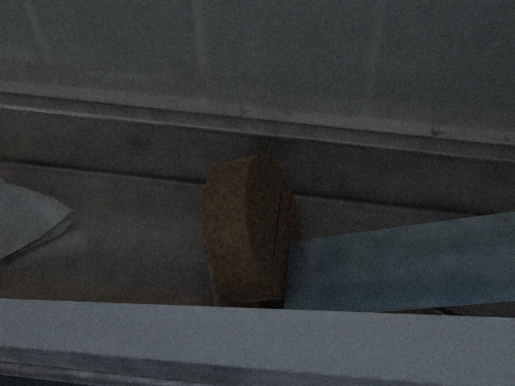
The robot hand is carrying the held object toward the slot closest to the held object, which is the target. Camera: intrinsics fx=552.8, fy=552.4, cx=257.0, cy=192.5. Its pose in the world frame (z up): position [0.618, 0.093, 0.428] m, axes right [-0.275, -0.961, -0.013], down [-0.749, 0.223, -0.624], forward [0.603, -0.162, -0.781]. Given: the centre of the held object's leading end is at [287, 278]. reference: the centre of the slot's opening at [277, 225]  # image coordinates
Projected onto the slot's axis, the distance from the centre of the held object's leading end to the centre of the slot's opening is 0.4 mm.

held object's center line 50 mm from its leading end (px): [376, 268]
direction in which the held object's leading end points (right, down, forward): [-0.91, 0.16, 0.37]
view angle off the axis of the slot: 69°
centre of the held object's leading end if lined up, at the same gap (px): [277, 224]
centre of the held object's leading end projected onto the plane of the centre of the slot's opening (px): [286, 278]

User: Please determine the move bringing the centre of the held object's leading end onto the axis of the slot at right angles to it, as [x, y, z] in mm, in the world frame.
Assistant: [24.5, -1.9, 17.6]

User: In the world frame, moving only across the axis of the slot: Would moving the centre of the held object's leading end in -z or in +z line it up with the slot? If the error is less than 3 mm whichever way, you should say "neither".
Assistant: +z

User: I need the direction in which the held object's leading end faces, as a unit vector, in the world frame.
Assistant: [0.36, 0.85, -0.38]

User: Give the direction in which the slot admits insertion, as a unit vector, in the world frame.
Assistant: [0.35, 0.85, -0.40]

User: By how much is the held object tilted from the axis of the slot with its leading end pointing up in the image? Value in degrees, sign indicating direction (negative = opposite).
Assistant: +1

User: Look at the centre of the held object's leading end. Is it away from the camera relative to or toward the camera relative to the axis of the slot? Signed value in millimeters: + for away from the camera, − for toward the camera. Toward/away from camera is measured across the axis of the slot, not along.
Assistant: +2.1
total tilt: 1°
